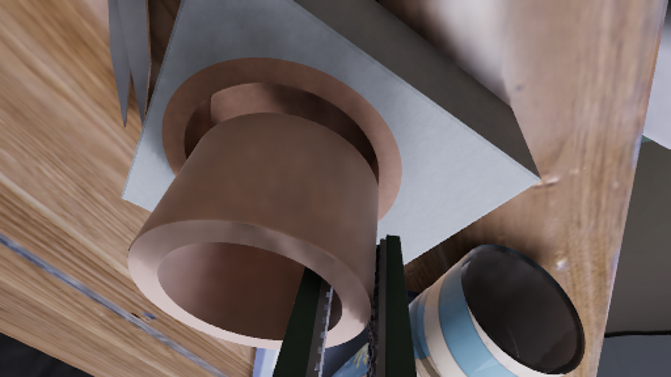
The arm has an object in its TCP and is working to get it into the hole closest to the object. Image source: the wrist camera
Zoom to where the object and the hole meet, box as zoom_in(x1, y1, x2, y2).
zoom_in(170, 0, 500, 330)
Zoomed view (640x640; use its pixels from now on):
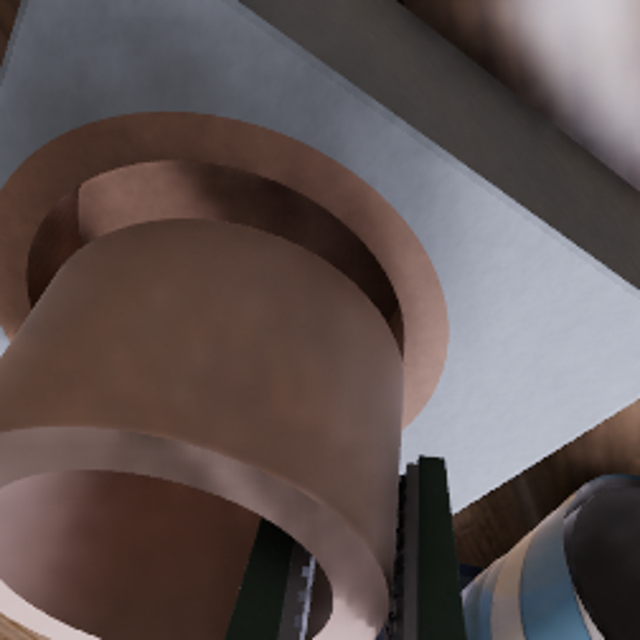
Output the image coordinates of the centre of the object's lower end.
[222, 373]
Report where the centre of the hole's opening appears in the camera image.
[214, 334]
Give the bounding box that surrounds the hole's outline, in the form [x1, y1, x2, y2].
[26, 161, 404, 453]
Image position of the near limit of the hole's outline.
[265, 177]
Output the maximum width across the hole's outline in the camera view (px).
389 px
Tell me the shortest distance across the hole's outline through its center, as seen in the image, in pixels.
278 px
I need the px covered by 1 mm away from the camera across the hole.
3.3
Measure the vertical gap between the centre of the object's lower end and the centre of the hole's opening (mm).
4 mm
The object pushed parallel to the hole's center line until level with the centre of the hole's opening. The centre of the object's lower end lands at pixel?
[226, 360]
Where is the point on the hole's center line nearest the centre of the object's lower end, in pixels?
[210, 347]
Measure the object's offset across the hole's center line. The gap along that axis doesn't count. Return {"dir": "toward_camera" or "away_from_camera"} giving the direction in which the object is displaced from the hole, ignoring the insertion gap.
{"dir": "away_from_camera"}
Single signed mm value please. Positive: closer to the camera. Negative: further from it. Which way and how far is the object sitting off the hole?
-6
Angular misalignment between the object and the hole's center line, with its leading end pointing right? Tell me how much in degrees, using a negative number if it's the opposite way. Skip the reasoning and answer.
0
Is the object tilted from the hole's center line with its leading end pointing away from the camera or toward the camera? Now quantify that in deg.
0°
